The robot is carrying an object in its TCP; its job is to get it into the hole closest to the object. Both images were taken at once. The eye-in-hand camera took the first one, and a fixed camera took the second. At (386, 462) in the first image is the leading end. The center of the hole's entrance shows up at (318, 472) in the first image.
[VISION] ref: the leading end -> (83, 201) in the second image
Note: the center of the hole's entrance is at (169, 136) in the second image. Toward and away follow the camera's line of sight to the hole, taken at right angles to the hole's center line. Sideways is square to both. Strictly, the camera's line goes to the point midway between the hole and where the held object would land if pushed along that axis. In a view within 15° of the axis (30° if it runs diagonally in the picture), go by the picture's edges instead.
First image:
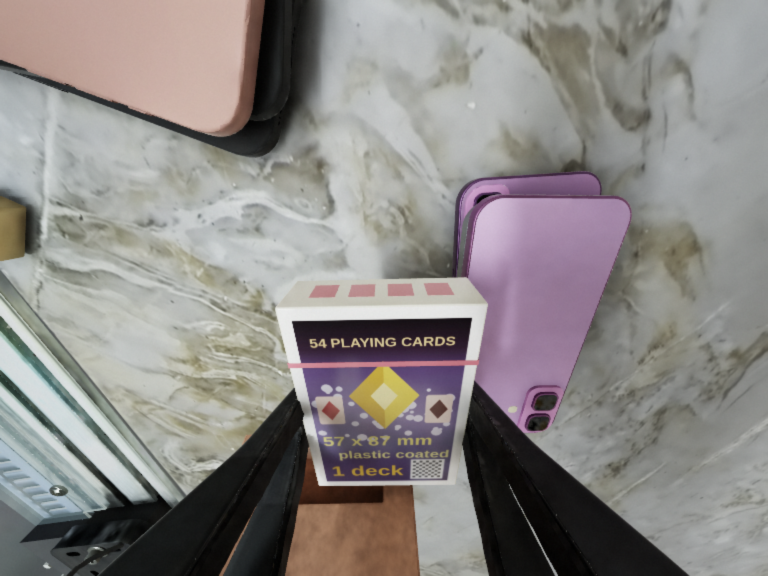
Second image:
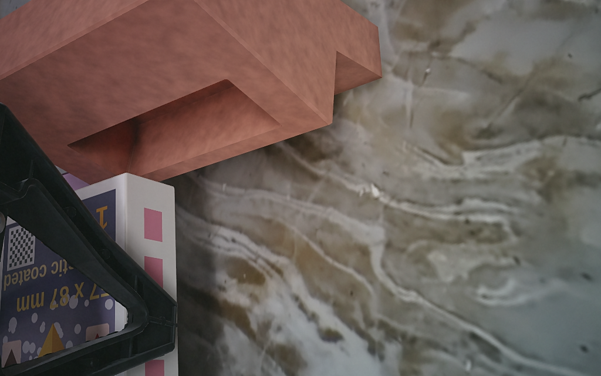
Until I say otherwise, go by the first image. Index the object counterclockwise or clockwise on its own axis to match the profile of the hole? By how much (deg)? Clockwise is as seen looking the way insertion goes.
0.7 deg counterclockwise

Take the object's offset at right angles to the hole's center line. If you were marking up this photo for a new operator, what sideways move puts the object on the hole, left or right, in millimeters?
Left, 31.1 mm

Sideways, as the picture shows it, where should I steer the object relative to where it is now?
Further left

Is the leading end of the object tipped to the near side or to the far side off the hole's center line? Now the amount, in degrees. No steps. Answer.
13.0 deg to the near side

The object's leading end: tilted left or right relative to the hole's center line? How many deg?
6.2 deg left

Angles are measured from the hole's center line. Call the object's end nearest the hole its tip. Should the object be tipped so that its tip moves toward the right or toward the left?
Its tip should move toward the right.
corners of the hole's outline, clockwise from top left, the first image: (263, 446), (382, 443), (383, 502), (244, 505)
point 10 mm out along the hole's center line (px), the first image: (315, 466)
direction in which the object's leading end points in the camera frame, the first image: [0.02, 0.91, 0.42]
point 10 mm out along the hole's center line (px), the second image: (164, 164)
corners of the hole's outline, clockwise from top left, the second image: (66, 145), (226, 78), (283, 126), (125, 180)
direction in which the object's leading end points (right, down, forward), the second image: [-0.08, -0.95, 0.30]
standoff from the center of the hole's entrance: 13.5 mm
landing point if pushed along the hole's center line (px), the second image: (92, 165)
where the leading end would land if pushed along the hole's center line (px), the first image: (387, 470)
